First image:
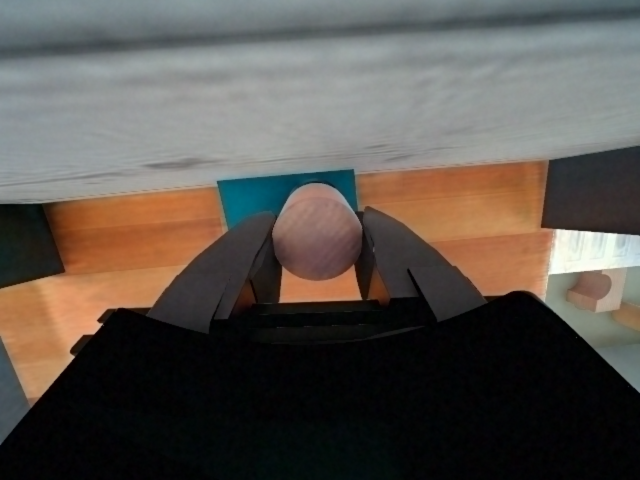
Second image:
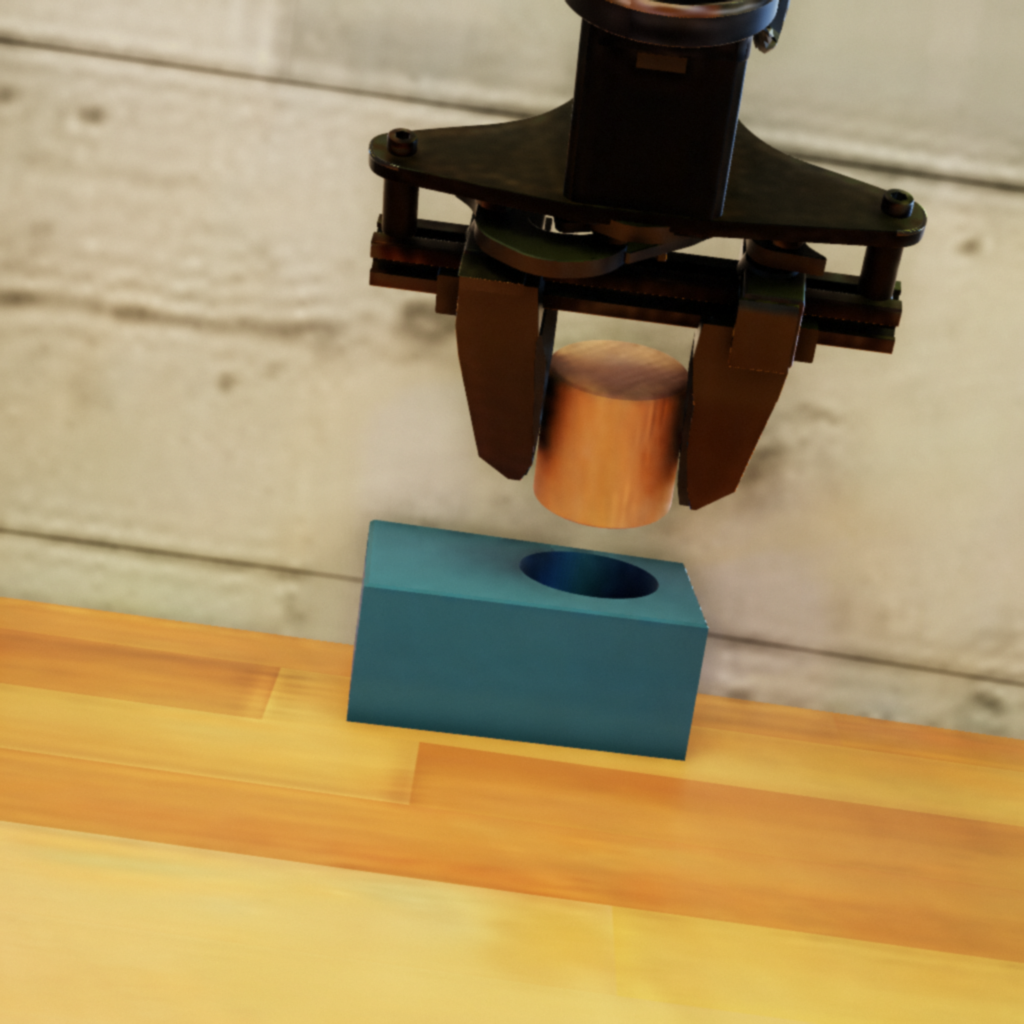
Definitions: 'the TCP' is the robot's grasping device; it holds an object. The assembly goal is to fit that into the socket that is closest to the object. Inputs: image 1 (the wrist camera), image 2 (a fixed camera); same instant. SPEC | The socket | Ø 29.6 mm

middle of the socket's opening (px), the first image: [315, 207]
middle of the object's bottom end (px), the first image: [316, 216]
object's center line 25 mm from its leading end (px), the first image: [317, 238]
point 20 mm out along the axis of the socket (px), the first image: [316, 209]
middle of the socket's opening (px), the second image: [588, 574]
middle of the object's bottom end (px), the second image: [602, 496]
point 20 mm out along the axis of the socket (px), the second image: [603, 483]
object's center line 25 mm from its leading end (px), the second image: [617, 386]
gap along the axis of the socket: 18.0 mm
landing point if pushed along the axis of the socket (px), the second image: [588, 578]
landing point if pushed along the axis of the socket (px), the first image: [315, 213]

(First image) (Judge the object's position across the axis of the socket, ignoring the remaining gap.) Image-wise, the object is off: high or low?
Low

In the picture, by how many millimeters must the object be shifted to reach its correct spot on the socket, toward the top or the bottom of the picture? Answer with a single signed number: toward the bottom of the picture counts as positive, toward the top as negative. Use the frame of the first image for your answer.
-2.9 mm

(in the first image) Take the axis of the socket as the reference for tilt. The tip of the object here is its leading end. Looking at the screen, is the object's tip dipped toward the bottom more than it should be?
No

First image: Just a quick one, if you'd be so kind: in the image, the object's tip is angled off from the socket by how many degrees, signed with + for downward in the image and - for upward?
-12°

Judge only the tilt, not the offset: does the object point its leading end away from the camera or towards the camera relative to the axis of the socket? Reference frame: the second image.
away

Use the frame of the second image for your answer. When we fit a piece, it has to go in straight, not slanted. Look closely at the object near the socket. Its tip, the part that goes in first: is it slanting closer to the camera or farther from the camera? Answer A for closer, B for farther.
B
